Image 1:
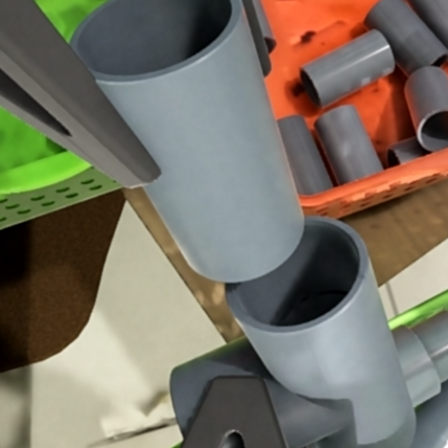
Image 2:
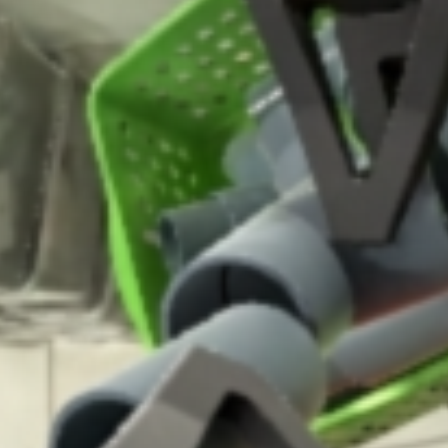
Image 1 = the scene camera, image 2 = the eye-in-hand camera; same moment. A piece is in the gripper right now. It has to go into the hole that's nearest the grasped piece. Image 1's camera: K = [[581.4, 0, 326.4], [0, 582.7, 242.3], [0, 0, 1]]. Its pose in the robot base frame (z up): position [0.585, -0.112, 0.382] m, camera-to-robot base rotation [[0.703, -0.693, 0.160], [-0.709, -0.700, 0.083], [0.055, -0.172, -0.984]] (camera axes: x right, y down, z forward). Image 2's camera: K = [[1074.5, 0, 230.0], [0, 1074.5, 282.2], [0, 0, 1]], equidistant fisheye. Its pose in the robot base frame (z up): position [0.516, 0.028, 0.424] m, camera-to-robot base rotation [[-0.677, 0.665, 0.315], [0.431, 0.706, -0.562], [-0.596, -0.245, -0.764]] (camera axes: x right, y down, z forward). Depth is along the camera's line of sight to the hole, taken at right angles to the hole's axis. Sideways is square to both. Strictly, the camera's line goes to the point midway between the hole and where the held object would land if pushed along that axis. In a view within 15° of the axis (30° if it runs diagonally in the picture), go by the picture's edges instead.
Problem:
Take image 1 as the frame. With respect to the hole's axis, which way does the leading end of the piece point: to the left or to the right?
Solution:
Left

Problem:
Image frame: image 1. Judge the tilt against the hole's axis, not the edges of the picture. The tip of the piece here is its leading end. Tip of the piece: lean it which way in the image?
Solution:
Right

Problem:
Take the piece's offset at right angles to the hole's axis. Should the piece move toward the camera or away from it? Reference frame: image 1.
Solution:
toward

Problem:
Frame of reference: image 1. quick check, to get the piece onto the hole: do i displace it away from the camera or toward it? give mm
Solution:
toward the camera, 7.8 mm

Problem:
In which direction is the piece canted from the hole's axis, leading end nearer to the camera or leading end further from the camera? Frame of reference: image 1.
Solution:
Further

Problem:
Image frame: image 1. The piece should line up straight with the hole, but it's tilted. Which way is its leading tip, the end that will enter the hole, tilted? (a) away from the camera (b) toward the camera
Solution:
a

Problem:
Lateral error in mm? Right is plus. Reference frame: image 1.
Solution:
-7.2 mm

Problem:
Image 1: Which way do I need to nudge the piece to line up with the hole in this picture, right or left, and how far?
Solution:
Right, 7.2 mm

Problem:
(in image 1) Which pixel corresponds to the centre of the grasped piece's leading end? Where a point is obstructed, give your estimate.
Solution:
(242,230)

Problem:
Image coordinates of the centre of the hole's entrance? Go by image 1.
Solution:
(294,269)

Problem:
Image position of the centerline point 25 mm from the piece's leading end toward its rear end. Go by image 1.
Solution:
(211,157)

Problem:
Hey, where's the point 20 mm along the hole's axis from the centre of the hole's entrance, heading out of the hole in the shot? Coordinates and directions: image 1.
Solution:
(270,216)

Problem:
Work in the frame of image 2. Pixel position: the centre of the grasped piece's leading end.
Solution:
(260,373)

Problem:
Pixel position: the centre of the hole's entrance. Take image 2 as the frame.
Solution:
(236,334)

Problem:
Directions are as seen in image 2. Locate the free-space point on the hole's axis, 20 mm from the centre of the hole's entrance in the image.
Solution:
(203,366)

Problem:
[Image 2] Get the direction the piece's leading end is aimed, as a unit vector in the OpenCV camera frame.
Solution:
[0.44, -0.23, 0.87]

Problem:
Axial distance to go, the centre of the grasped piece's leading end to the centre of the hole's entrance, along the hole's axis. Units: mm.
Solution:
12.8 mm

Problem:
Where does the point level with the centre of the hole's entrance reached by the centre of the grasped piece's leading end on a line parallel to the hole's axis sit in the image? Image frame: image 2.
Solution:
(279,351)

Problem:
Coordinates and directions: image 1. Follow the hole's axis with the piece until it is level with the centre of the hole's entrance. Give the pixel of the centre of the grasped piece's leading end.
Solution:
(259,262)
